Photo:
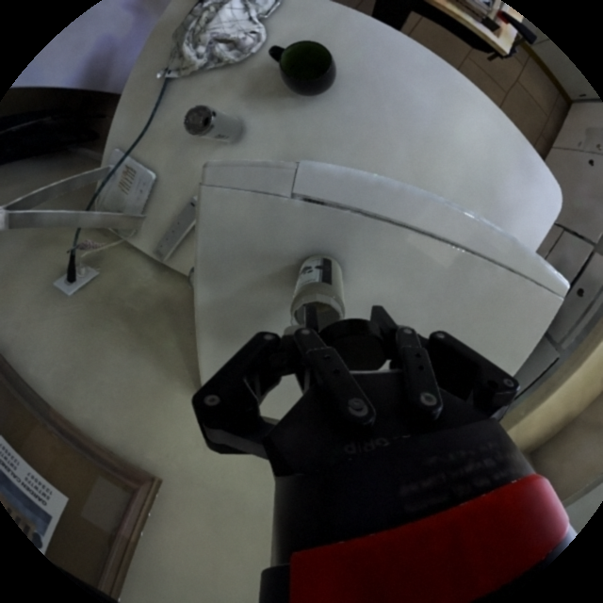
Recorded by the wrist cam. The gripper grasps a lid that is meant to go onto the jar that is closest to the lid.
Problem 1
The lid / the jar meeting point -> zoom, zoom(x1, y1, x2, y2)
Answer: zoom(230, 230, 450, 450)
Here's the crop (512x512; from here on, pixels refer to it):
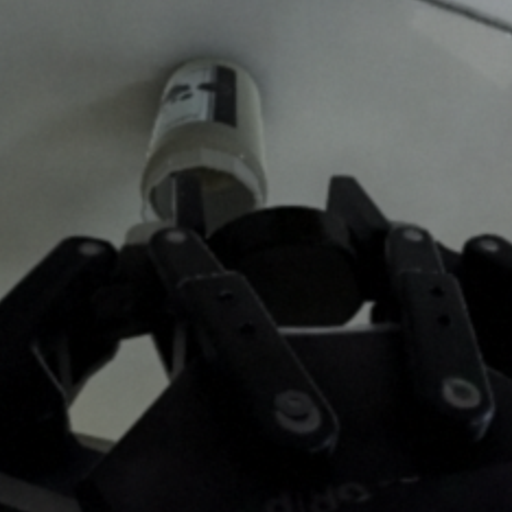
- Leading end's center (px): (277, 267)
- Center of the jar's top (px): (201, 215)
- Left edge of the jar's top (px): (140, 215)
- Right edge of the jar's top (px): (263, 215)
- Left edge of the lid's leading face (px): (193, 272)
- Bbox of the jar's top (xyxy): [141, 162, 263, 262]
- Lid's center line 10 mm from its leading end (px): (282, 297)
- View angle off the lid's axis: 49.9°
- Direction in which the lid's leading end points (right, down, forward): [0.01, -0.63, 0.78]
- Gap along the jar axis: 32 mm
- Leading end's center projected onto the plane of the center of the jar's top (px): (272, 200)
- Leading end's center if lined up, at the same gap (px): (195, 283)
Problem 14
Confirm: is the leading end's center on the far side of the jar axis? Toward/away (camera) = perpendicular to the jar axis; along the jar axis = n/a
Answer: No
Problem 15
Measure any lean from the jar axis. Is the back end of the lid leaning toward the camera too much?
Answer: No
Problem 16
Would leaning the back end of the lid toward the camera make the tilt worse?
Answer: No
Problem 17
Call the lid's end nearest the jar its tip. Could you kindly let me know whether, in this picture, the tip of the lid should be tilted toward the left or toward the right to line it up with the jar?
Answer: The tip should be tilted toward the right.
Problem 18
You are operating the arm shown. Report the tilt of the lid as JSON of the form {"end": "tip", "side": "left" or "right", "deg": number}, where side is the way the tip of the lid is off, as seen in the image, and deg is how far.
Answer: {"end": "tip", "side": "left", "deg": 5.0}
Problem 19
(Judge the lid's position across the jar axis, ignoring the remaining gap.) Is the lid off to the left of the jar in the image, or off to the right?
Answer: It's off to the right.
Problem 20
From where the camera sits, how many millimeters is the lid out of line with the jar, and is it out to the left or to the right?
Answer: 22 mm, to the right
